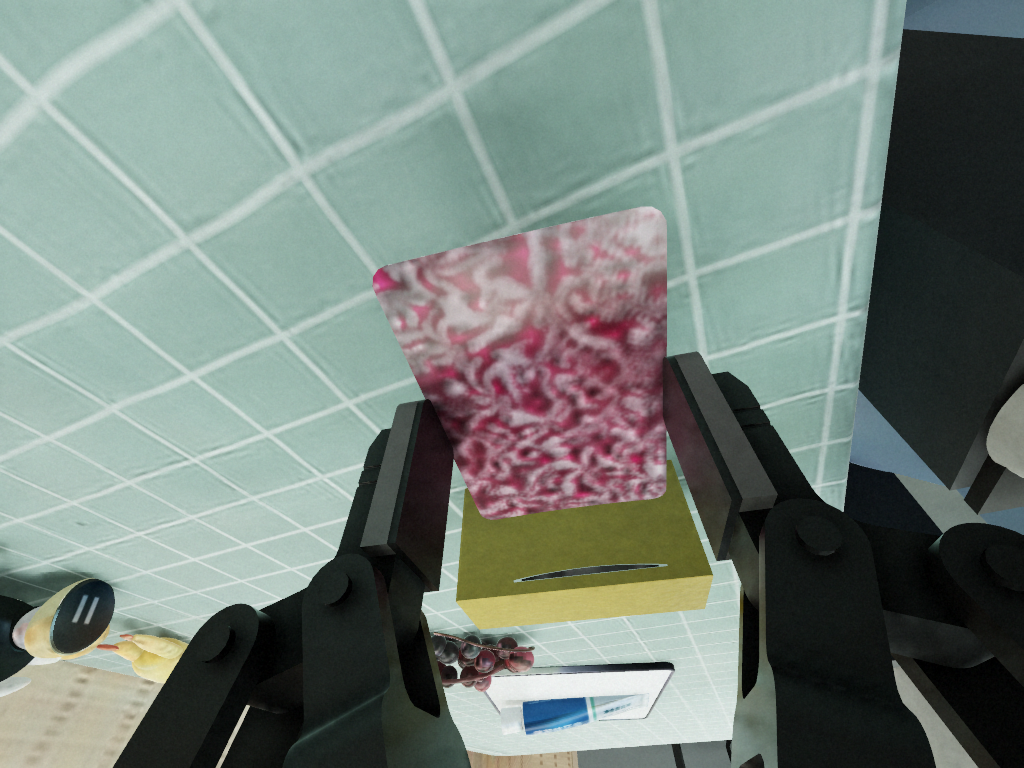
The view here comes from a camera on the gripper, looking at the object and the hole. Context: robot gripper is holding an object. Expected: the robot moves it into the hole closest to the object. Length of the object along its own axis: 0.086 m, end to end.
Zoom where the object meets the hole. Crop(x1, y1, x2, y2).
crop(370, 238, 900, 768)
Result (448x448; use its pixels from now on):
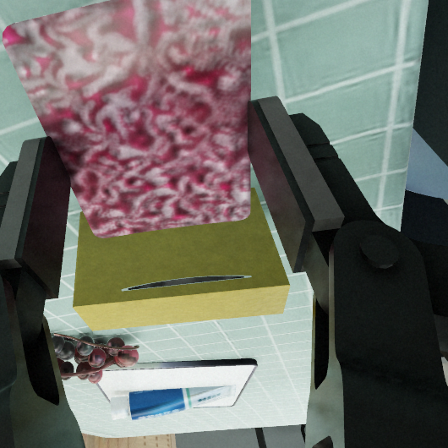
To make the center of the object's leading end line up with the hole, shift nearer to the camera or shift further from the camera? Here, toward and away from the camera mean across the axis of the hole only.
further
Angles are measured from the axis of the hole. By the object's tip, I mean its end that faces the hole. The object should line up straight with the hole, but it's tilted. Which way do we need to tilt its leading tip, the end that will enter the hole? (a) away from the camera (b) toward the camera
a
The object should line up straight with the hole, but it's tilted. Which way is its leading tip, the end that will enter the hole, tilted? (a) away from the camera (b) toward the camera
b
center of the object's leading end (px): [170, 228]
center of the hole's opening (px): [184, 281]
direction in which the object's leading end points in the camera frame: [0.22, 0.76, 0.61]
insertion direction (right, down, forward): [0.22, 0.71, 0.67]
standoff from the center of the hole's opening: 65.0 mm
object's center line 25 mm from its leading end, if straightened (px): [161, 188]
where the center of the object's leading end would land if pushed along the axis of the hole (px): [186, 296]
